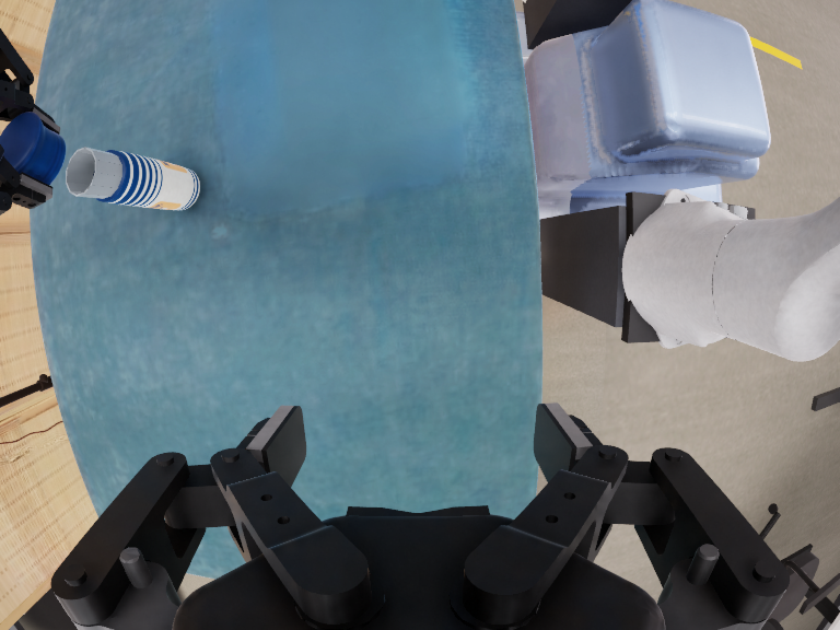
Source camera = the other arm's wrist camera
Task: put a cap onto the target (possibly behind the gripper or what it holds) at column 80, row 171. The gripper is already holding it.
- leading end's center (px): (43, 162)
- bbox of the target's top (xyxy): [65, 146, 96, 196]
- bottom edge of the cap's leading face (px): (32, 192)
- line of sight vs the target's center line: 48°
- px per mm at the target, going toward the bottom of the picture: 1.2
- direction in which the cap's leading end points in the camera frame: [-0.16, 0.06, 0.98]
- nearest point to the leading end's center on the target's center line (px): (45, 166)
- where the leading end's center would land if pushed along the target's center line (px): (78, 168)
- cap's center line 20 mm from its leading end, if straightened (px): (24, 159)

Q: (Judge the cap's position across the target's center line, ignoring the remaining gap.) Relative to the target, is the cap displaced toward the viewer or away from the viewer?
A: Away from the viewer

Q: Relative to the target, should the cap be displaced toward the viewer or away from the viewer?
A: Toward the viewer

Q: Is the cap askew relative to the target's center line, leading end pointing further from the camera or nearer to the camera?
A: further

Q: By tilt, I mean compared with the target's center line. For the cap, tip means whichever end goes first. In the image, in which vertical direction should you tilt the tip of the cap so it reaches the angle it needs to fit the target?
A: Up

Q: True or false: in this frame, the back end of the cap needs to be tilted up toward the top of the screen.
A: False
